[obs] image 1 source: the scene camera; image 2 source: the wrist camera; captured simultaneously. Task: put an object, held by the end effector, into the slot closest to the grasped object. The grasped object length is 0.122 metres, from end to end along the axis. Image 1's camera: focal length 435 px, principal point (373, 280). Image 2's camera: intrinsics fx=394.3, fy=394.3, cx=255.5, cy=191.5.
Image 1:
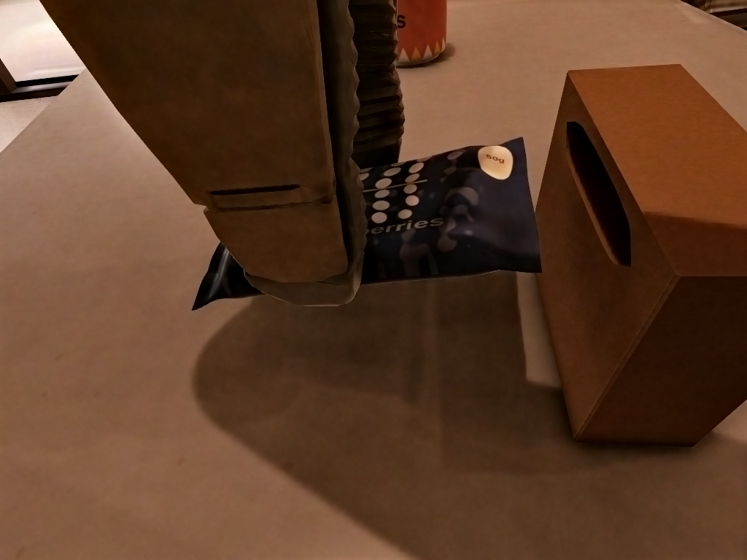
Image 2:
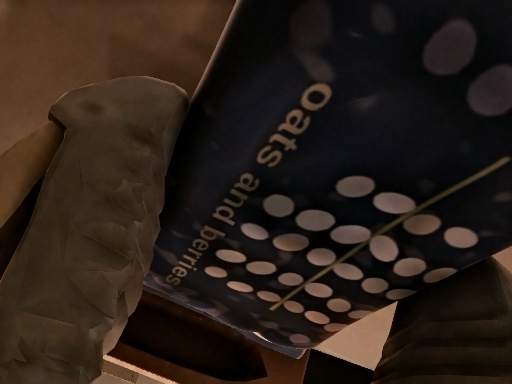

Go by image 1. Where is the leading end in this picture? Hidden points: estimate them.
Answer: (532, 193)

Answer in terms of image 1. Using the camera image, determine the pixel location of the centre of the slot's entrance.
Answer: (592, 183)

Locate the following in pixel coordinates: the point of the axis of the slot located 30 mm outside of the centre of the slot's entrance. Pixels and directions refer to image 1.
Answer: (486, 186)

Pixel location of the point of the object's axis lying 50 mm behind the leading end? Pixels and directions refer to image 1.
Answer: (379, 215)

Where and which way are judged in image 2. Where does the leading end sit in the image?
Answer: (203, 316)

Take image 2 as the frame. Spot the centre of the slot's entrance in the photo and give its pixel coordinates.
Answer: (176, 335)

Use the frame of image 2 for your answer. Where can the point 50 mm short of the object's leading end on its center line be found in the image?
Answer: (285, 243)

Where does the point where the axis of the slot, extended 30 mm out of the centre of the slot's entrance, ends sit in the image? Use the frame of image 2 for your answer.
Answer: (192, 324)

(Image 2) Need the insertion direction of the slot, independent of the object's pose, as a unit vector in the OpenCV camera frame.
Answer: [-0.31, 0.41, 0.86]

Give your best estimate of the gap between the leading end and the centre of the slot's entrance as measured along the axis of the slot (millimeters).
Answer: 15 mm

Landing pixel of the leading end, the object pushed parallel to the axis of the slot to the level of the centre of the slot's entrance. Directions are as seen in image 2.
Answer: (194, 322)

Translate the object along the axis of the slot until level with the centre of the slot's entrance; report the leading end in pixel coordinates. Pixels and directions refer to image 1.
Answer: (583, 191)

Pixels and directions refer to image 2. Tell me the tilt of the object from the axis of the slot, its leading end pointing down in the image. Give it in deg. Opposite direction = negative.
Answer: 10

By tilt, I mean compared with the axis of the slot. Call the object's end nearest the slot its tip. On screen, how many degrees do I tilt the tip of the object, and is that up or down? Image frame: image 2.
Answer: 10°, up

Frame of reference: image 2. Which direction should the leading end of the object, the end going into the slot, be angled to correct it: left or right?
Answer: right

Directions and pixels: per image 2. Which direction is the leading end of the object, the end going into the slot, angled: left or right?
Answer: left

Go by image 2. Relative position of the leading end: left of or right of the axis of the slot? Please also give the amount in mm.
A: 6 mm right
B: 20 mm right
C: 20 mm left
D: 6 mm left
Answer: A

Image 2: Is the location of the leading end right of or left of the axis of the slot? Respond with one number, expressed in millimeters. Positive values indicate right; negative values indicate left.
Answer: 6

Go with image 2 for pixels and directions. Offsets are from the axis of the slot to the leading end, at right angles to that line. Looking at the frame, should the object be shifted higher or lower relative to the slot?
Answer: Lower

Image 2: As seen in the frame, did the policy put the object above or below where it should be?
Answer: Above

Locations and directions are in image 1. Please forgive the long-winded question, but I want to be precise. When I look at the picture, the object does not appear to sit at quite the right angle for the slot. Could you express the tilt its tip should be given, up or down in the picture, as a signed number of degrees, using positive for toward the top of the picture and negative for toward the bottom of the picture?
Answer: -7°

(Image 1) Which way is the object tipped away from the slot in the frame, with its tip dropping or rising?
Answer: rising

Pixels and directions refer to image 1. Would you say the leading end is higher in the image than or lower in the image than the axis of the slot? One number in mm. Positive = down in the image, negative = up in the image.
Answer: 2

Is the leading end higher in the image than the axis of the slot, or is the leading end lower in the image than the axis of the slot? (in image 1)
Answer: Lower
